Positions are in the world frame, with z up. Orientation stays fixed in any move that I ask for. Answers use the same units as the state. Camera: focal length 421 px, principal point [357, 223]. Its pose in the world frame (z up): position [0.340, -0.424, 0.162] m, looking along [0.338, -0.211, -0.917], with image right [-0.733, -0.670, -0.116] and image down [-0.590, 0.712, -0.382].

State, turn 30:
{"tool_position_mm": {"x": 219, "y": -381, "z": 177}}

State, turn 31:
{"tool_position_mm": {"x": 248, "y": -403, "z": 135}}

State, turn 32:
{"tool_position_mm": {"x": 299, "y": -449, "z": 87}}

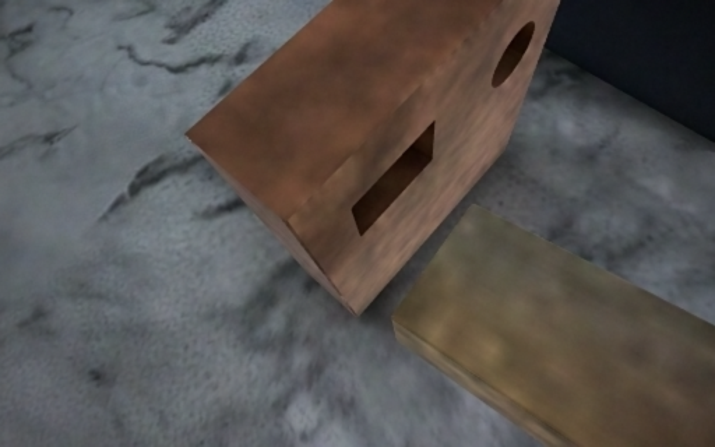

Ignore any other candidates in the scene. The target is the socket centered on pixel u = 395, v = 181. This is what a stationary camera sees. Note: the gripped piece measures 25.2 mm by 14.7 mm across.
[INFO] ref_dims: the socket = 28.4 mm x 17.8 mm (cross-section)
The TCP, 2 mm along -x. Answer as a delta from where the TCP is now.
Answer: {"x": -2, "y": 0, "z": 0}
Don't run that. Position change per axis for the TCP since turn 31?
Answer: {"x": 51, "y": -46, "z": -48}
